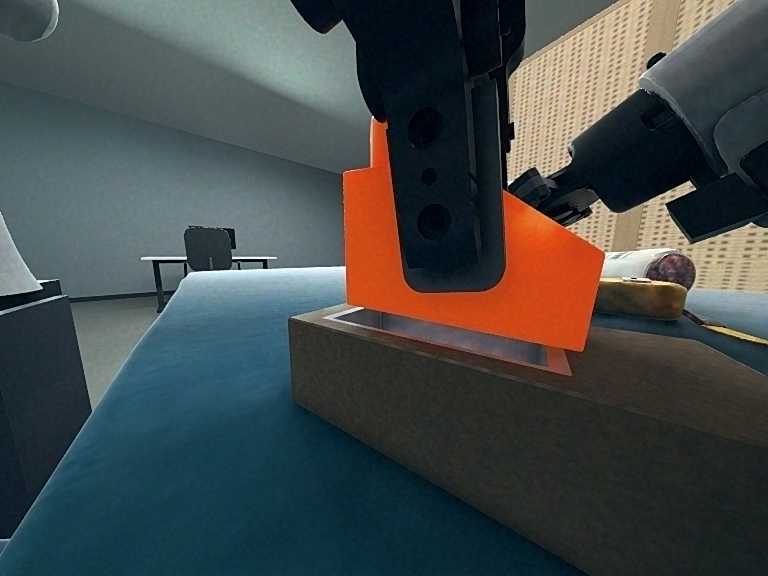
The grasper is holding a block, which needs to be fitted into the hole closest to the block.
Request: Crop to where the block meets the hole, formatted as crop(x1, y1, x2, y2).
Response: crop(298, 80, 768, 550)
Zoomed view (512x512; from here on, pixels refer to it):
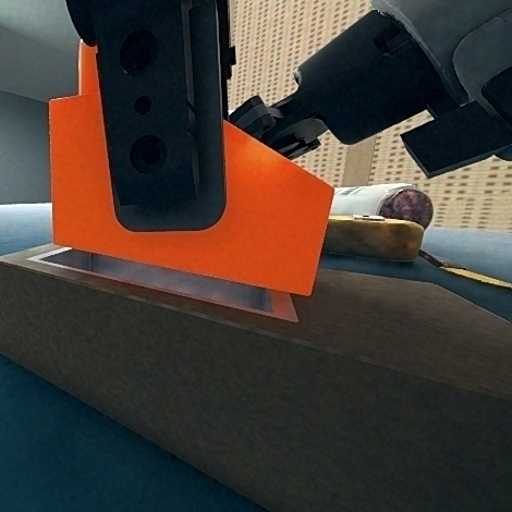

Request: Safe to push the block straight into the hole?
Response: No. Tilt the block's top 4.3° away from the viewer, pivoting on its bottom. Roll it 2.9° clockwise, as seen from its top. Shift the block 5 mm to the left and 1 mm away from the viewer. Then slide it straight in.

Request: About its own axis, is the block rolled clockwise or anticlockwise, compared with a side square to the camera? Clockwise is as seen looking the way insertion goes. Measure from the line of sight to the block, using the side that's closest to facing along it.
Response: Clockwise
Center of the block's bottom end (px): (164, 248)
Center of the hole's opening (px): (145, 264)
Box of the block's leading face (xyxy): [52, 226, 311, 298]
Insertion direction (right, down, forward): [-0.01, 0.99, 0.15]
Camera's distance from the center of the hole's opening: 7.8 cm
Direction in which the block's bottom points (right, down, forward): [-0.01, 0.97, 0.23]
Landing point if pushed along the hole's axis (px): (163, 266)
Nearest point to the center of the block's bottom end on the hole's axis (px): (146, 247)
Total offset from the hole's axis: 5 mm
